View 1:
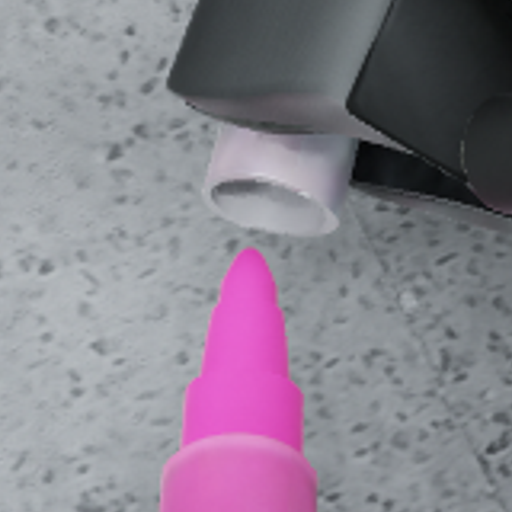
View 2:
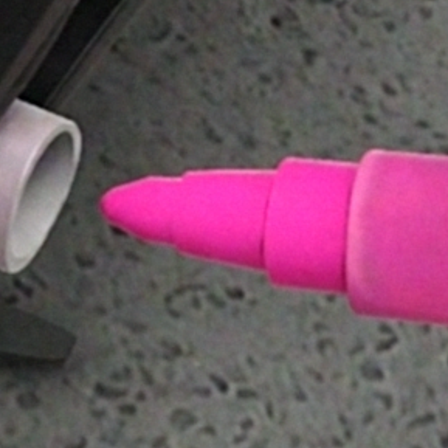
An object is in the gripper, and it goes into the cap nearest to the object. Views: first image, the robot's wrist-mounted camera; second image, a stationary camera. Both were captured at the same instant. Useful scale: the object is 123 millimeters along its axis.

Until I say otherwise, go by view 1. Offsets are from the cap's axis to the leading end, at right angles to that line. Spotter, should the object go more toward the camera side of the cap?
No

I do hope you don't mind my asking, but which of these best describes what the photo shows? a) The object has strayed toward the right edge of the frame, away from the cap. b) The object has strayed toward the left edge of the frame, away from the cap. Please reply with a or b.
b

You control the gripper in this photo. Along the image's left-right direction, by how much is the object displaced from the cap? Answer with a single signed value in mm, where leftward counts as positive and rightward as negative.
+0.6 mm

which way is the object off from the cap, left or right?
left

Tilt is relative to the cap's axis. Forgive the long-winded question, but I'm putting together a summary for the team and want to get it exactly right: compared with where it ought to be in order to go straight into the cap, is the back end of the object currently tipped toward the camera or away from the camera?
Toward

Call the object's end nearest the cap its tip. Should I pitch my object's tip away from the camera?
No.

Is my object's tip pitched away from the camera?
Yes.

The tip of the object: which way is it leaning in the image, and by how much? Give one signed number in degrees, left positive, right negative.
10°

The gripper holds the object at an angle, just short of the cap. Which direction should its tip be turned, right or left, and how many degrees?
Right, 10 degrees

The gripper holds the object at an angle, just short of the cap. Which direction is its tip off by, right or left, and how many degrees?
Left, 10 degrees
